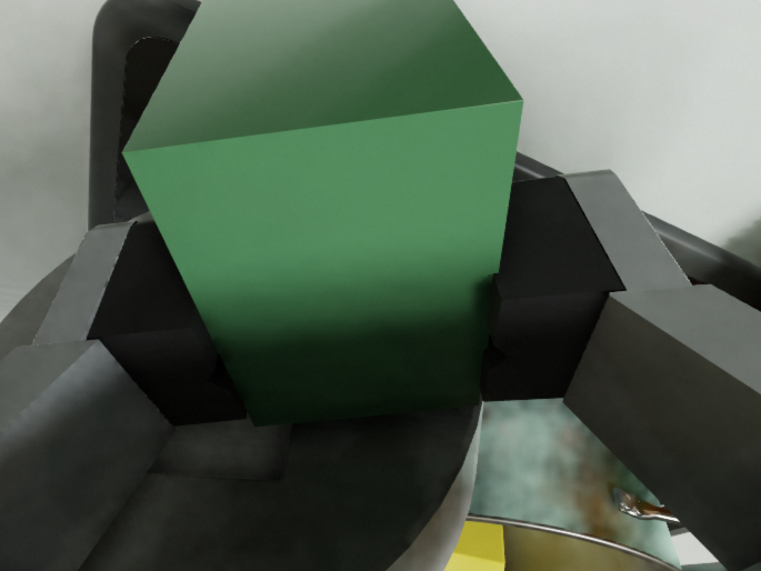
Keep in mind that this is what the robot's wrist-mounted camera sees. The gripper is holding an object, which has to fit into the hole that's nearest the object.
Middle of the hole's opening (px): (211, 334)
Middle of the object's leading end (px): (354, 296)
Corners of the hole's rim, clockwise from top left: (167, 244), (328, 238), (281, 481), (50, 466)
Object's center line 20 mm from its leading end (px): (338, 181)
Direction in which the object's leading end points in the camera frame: [0.12, 0.72, 0.68]
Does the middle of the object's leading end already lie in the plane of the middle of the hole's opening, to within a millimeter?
No
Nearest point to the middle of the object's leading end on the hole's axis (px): (199, 313)
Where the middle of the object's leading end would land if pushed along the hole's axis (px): (359, 319)
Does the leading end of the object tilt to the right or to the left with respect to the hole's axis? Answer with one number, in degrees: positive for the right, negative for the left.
-2
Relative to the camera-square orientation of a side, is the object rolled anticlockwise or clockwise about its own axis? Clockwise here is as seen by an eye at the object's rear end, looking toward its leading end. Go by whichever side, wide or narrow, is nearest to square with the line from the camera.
Clockwise
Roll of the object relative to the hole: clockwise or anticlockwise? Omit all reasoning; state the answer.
Anticlockwise
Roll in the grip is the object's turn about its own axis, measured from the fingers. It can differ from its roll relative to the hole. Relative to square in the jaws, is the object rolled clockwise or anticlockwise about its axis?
Anticlockwise
